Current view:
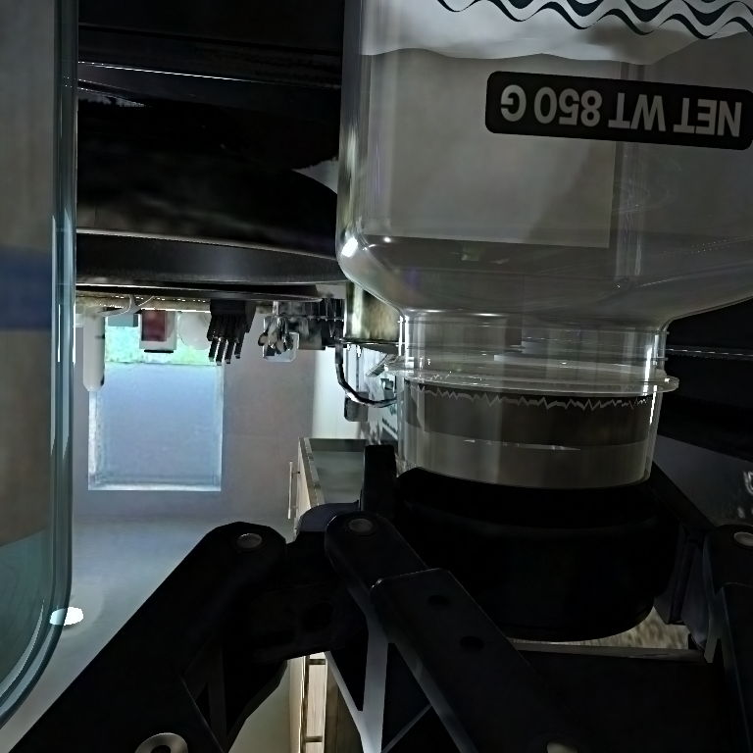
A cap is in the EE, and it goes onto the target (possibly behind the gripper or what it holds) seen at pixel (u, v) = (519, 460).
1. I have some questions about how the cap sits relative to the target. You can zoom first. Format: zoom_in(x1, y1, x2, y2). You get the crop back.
zoom_in(210, 293, 670, 753)
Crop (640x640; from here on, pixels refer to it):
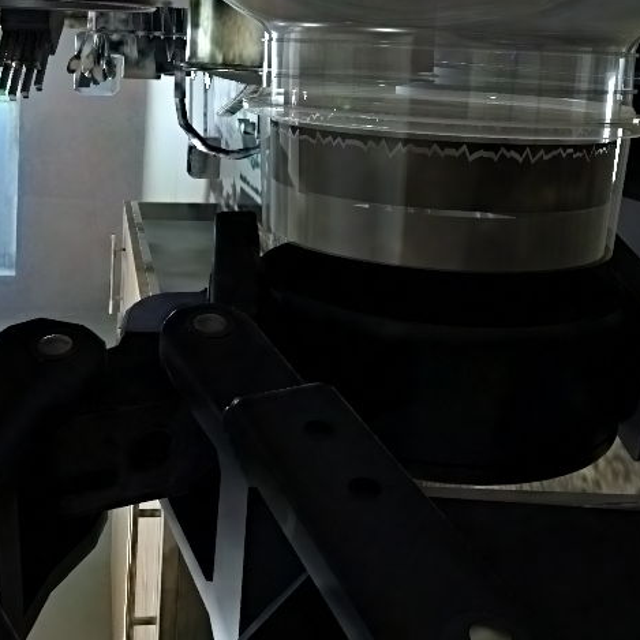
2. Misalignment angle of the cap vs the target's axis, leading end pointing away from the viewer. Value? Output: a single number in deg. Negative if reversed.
-2
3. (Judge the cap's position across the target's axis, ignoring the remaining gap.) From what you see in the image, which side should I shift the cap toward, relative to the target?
The left
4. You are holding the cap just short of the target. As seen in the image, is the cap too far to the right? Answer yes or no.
Yes
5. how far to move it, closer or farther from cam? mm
closer, 7.8 mm
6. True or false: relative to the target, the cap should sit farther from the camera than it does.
False
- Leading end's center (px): (434, 272)
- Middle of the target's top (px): (431, 232)
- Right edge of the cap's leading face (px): (625, 290)
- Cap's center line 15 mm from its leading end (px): (428, 368)
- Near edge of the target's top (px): (428, 270)
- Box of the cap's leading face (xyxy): [255, 231, 628, 332]
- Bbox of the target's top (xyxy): [261, 202, 612, 273]
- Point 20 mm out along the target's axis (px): (422, 368)
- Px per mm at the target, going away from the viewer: 1.3
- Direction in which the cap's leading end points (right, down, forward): [0.04, -0.99, -0.10]
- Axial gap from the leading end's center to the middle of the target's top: 7.6 mm
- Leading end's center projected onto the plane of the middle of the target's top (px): (437, 223)
